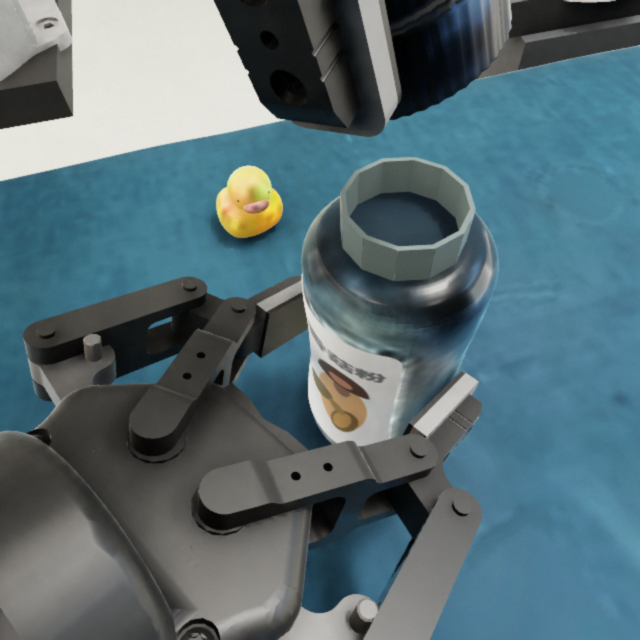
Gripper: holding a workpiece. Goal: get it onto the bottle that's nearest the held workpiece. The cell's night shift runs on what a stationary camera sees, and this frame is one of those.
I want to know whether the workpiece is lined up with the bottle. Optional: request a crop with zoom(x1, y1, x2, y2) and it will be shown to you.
zoom(200, 0, 590, 390)
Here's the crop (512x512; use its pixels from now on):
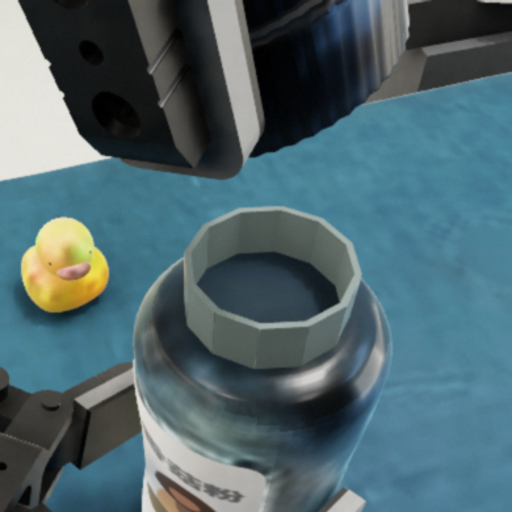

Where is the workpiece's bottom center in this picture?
(266, 69)

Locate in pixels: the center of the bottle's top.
(271, 262)

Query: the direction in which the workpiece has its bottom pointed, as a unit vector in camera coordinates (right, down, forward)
[0.38, 0.52, 0.76]

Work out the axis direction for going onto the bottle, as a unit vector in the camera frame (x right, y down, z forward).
[0.03, 0.56, 0.83]

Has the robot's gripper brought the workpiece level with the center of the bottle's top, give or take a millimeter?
No

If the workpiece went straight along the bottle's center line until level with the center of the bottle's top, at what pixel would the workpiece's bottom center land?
(246, 266)

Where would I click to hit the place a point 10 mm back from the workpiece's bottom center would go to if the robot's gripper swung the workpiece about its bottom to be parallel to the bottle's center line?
(274, 1)

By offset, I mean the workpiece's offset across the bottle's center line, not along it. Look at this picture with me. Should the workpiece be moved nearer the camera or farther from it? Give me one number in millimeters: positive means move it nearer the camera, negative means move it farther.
-1.9 mm

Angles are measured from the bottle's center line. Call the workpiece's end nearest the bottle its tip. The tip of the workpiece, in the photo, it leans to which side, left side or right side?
right

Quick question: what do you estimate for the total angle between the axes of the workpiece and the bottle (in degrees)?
21°
